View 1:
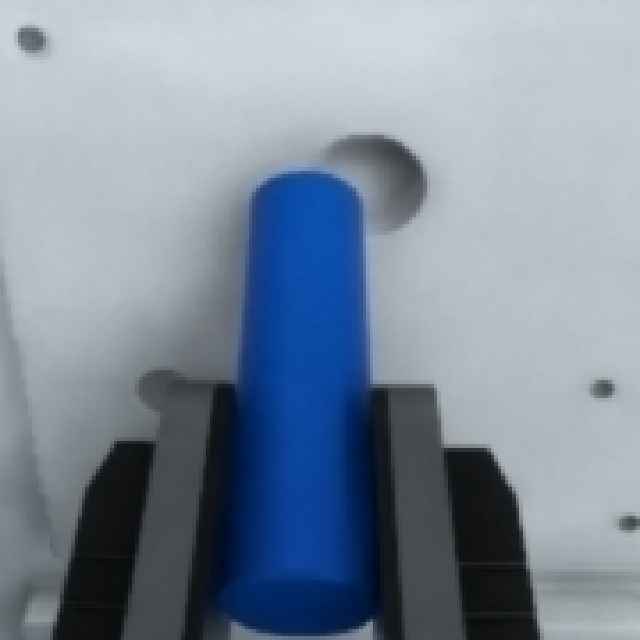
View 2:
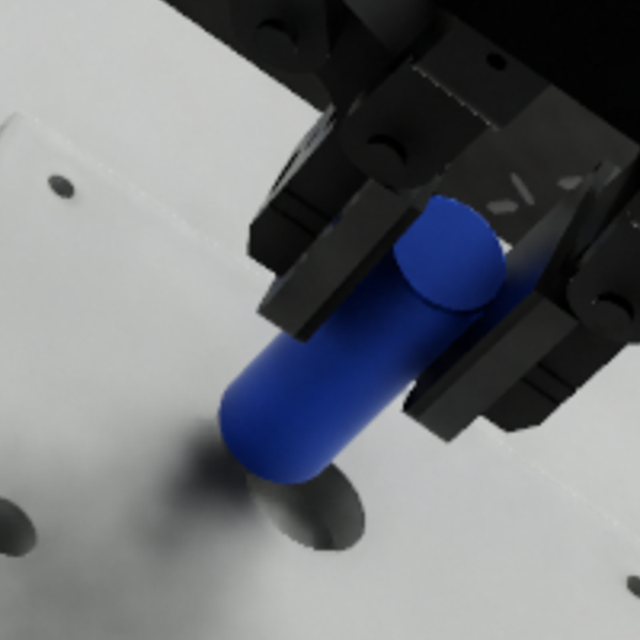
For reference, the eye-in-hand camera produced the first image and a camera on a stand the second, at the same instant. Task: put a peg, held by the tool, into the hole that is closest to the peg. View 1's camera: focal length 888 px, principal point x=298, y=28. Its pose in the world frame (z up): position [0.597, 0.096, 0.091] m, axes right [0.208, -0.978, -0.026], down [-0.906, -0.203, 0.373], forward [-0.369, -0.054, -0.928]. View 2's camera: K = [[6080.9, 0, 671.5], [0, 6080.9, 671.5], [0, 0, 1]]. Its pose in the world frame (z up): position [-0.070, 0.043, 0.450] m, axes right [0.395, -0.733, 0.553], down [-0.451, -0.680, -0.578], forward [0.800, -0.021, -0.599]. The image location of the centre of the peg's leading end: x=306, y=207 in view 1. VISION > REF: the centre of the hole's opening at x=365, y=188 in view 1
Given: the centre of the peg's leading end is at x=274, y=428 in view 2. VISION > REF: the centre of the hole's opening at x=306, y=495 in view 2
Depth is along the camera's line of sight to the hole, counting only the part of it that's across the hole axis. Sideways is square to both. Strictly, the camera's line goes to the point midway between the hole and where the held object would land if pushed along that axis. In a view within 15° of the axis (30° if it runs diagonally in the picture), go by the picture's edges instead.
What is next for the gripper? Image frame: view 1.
Swing the peg's tail end 16° towards the camera, pivoting on its leading end. Move the peg 8 mm right and 1 mm away from the camera. Then slide it straight in.
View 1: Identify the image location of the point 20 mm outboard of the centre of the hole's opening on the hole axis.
x=372, y=276
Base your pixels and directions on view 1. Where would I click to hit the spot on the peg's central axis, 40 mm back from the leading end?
x=301, y=509
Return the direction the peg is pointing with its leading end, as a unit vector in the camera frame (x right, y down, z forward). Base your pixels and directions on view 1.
[0.02, -0.62, 0.79]
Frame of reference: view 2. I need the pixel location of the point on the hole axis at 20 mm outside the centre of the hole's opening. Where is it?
x=390, y=398
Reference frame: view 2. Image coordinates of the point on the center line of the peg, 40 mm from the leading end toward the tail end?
x=415, y=287
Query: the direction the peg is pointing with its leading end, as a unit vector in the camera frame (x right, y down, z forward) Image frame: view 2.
[-0.47, 0.39, 0.79]
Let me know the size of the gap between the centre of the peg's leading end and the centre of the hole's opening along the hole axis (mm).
6 mm
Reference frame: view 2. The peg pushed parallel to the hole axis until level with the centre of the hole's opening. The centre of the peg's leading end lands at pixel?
x=252, y=454
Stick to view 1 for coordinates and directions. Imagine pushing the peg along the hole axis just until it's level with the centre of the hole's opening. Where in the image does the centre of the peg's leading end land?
x=306, y=185
